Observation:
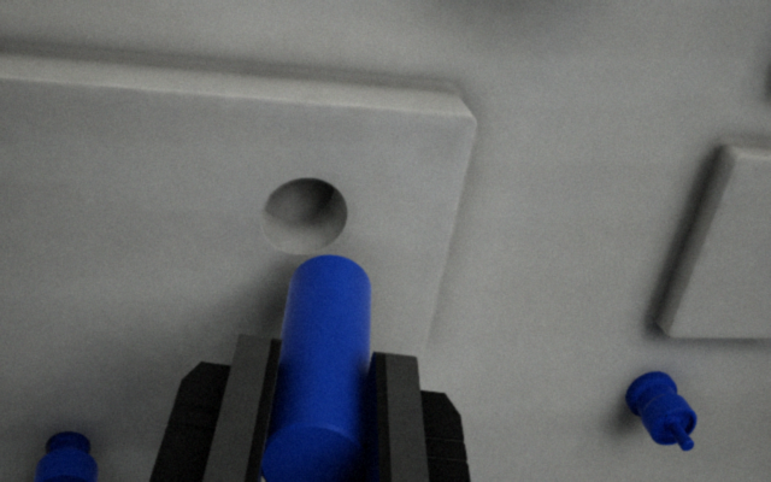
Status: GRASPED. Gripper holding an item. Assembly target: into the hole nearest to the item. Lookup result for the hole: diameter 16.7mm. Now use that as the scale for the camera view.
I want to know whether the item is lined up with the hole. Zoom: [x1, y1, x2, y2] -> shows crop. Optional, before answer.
[120, 40, 550, 470]
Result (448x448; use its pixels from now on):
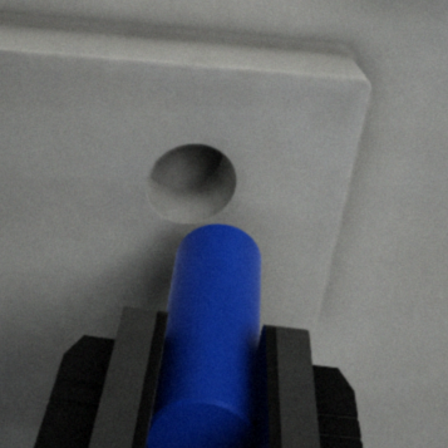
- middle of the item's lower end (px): (218, 259)
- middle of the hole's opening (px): (191, 184)
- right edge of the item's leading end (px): (260, 251)
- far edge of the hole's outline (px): (202, 221)
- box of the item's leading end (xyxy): [176, 222, 261, 295]
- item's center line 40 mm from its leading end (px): (205, 401)
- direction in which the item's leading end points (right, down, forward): [0.00, -0.48, 0.88]
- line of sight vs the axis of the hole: 30°
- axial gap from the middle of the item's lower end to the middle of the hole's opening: 11.5 mm
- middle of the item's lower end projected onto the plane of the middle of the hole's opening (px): (208, 227)
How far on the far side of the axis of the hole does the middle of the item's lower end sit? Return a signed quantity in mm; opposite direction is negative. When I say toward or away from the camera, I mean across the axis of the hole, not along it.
10.2
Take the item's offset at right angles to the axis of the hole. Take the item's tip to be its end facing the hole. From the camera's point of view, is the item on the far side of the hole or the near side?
The far side
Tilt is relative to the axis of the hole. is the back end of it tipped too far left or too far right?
left
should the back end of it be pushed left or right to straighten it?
right
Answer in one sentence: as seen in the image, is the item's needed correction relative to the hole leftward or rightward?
Its needed correction is leftward.
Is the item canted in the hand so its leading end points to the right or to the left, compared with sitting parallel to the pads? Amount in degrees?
right, 1°
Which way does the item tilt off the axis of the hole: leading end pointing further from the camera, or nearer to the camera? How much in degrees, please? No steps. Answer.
further, 5°
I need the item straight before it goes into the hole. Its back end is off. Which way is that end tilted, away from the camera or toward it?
Toward the camera.
